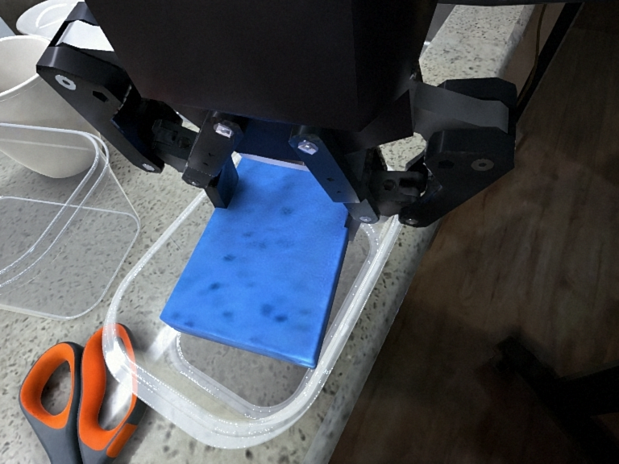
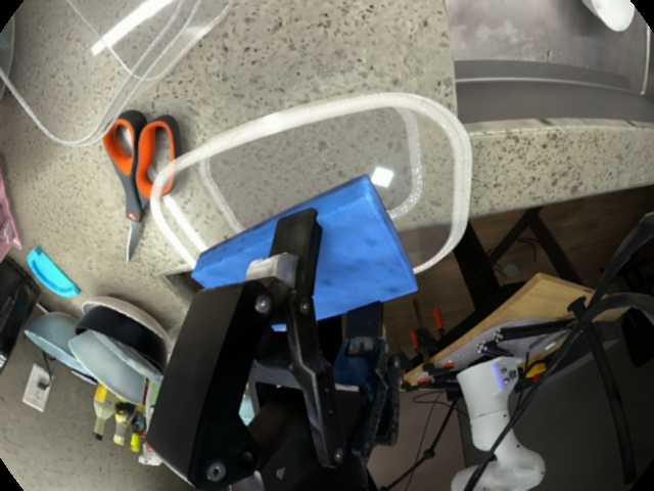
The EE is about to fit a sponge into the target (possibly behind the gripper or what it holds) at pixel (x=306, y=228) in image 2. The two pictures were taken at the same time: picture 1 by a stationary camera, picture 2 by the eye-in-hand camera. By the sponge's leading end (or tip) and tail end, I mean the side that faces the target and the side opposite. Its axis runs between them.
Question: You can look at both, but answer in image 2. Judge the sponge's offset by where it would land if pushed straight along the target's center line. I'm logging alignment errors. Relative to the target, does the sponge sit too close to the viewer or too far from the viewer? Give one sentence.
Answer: It sits too far from the viewer.

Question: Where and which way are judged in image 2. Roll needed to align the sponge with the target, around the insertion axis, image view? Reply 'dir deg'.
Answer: cw 14
